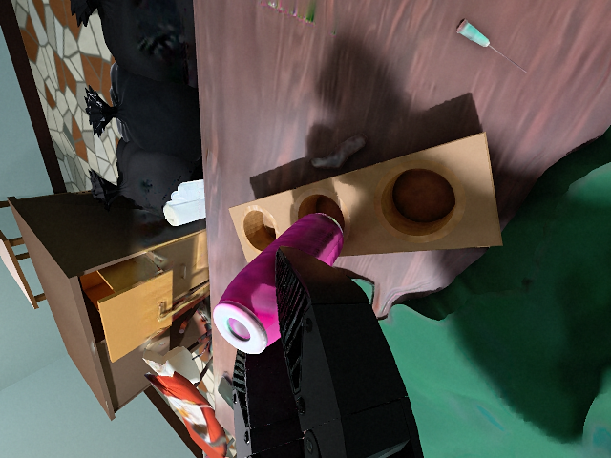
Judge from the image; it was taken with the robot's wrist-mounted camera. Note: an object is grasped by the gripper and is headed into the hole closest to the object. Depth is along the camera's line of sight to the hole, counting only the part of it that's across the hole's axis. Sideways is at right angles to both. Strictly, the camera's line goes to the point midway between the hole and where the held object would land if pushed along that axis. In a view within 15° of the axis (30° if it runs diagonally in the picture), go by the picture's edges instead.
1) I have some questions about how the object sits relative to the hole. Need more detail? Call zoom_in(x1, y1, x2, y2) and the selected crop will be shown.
zoom_in(150, 110, 440, 400)
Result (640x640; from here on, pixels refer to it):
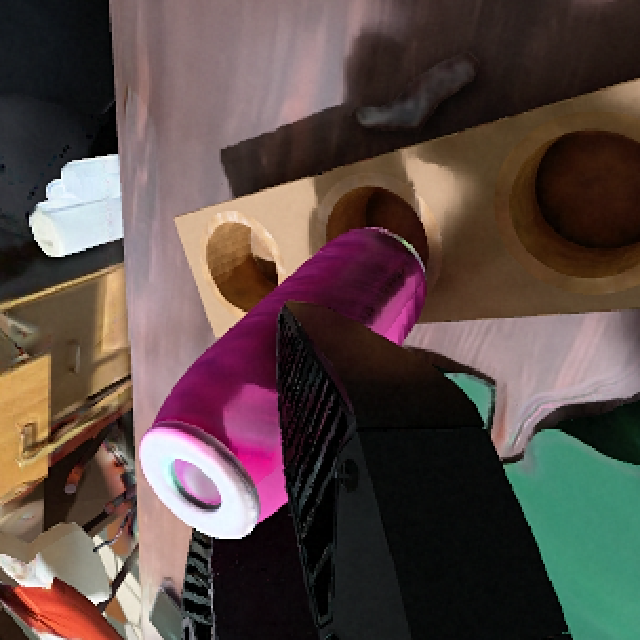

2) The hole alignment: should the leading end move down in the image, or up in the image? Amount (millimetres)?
up, 10 mm

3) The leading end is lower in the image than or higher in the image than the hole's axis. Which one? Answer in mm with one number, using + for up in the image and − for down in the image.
-10

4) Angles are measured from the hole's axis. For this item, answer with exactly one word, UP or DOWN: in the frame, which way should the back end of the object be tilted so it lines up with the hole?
UP

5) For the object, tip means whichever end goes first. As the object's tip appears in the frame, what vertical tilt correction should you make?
Tip tilted down

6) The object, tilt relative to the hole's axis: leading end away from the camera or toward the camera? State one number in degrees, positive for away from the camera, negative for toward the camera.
2.4

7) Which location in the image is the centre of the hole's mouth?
[374, 244]

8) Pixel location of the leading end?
[378, 273]

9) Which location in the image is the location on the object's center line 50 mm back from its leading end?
[314, 347]

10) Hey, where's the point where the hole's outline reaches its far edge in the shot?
[336, 268]

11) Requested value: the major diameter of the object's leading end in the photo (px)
101 px

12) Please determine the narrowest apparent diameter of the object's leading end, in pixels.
82 px

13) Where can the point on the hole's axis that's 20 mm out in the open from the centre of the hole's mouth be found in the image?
[346, 260]

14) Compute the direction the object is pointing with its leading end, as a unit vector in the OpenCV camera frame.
[0.43, -0.42, 0.80]

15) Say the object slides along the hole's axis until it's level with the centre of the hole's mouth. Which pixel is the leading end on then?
[387, 268]

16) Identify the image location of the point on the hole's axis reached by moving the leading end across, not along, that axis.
[365, 249]

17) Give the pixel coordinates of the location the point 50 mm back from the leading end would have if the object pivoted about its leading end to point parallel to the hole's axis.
[295, 328]

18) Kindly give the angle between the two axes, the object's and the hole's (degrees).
9.2 degrees
